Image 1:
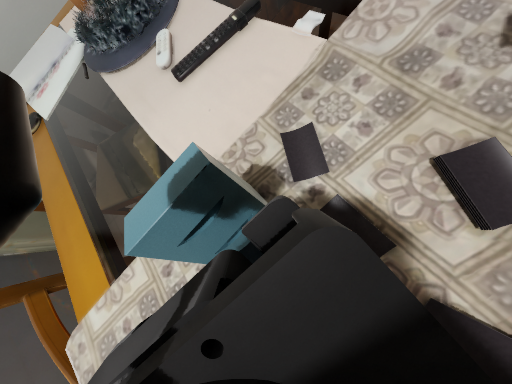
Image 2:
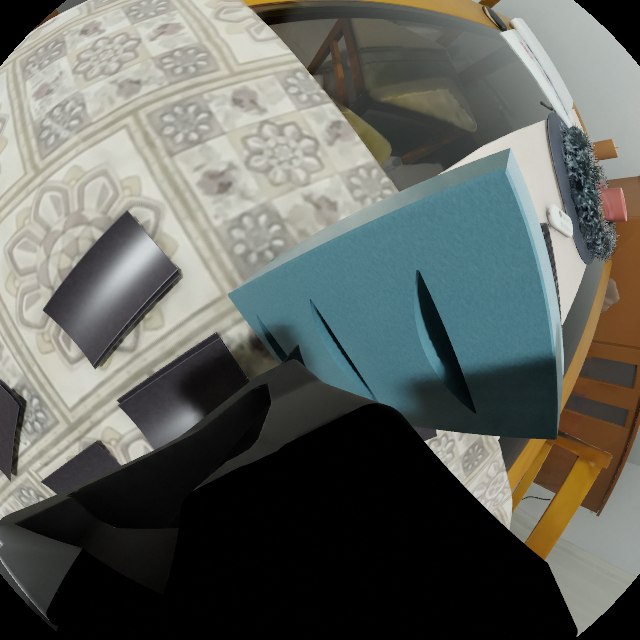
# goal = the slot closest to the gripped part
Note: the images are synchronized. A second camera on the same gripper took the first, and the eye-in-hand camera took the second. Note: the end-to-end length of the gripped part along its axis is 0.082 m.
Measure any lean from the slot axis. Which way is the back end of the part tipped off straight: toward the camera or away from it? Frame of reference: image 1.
The back end is tipped toward the camera.
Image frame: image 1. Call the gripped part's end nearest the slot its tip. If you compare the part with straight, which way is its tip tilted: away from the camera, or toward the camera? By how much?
Away from the camera, 8 degrees
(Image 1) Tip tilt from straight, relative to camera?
8° away from the camera.
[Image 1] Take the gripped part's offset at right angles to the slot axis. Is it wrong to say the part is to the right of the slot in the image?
No
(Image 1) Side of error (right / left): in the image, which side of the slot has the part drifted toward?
Right
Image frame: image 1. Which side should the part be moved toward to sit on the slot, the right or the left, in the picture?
left
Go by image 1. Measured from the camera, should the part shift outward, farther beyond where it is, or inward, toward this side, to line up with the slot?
Outward
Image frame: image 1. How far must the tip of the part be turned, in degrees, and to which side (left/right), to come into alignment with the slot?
3 degrees, left
